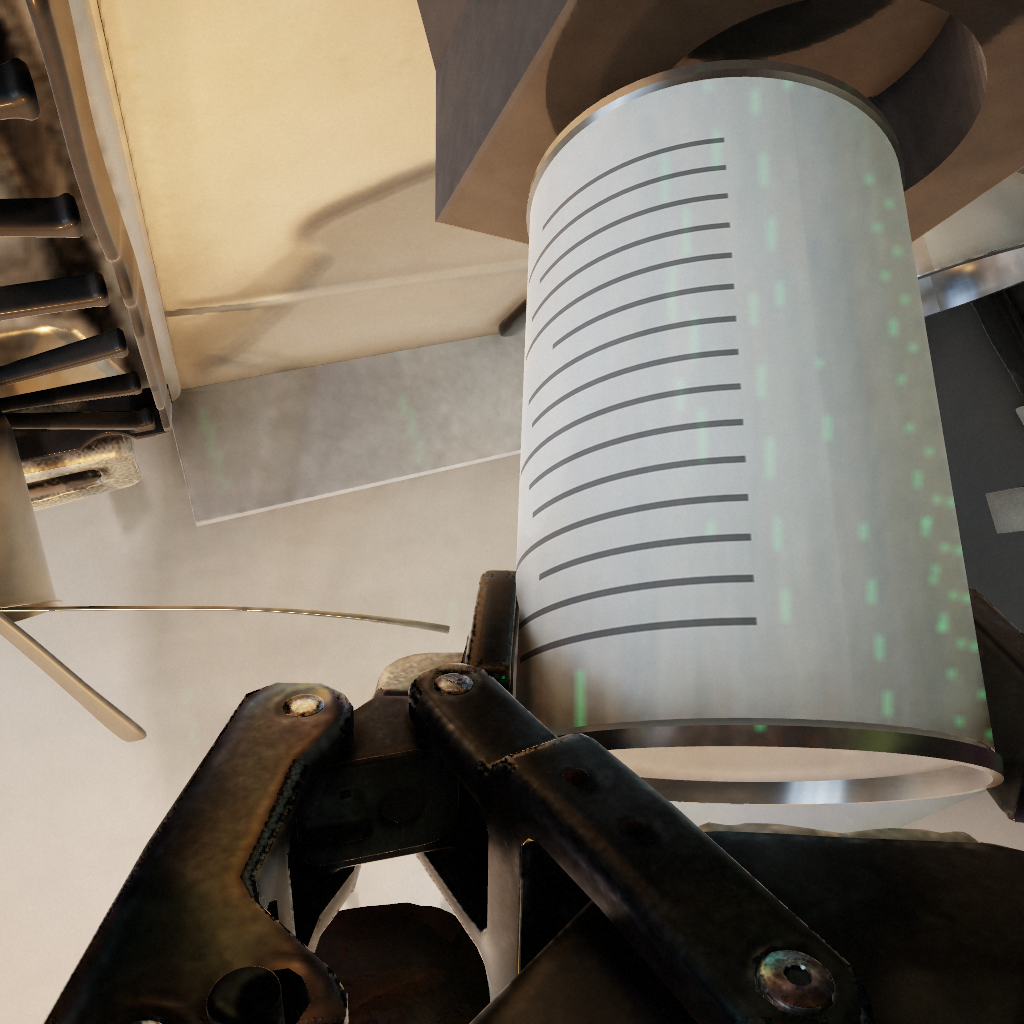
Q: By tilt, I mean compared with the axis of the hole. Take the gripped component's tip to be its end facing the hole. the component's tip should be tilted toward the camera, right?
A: yes
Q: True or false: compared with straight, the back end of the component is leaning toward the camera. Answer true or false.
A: true
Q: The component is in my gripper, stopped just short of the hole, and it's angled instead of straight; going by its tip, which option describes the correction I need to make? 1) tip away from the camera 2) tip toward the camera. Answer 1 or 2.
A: 2
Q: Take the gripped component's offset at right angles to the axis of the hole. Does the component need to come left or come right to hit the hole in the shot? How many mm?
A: Right, 20 mm
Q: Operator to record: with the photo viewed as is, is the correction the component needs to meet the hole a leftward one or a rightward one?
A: Rightward
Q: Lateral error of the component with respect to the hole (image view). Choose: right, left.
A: Left
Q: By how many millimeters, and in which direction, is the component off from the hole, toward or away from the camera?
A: 14 mm toward the camera
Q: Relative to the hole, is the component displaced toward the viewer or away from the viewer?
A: Toward the viewer
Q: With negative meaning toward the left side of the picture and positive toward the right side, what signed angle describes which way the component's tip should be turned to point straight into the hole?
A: -2°
